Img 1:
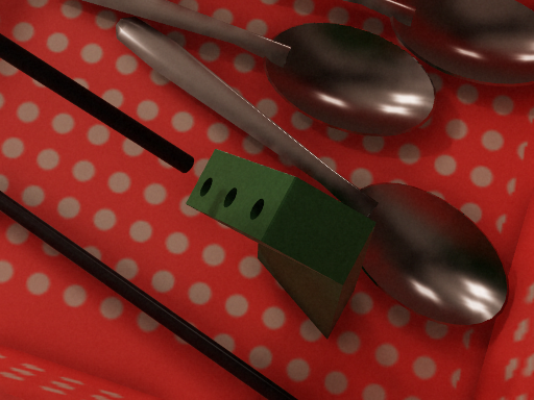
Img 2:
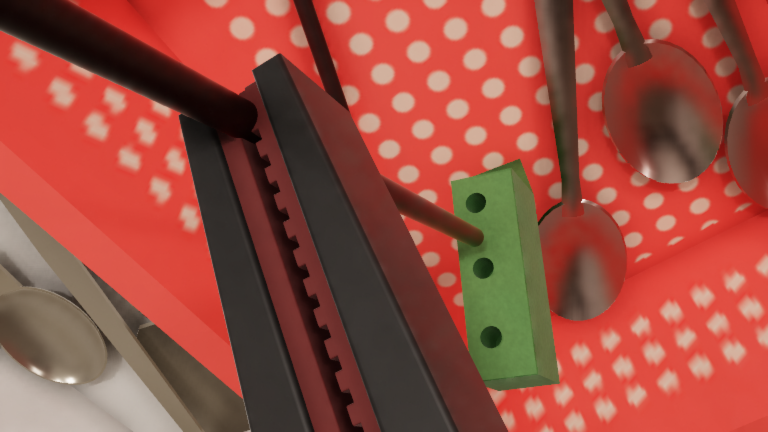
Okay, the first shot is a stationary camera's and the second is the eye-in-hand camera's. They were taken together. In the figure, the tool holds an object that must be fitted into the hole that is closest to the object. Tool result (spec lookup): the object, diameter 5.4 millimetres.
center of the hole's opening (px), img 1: (230,197)
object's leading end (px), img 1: (188,165)
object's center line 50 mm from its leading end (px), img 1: (45,74)
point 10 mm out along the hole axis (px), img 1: (201,181)
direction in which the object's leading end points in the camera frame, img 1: [0.72, 0.46, 0.52]
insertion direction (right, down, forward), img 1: [0.80, 0.45, 0.41]
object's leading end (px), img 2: (474,237)
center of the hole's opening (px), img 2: (483,268)
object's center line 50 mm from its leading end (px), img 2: (419,209)
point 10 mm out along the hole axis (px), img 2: (472,260)
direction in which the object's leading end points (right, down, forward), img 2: [0.35, 0.15, 0.93]
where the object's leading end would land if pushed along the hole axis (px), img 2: (489,249)
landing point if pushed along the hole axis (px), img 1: (227,187)

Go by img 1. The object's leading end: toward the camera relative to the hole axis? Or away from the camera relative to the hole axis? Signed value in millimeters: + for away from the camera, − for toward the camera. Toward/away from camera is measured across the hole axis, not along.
5.4

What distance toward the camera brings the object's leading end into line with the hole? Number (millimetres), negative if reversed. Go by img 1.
5.4

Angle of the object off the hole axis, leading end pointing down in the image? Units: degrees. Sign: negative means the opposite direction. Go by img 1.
3

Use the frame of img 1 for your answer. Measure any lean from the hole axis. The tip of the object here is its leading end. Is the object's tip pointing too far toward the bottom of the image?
Yes

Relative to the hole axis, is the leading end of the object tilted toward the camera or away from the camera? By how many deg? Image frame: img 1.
away, 8°

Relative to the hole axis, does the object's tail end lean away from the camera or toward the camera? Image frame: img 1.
toward
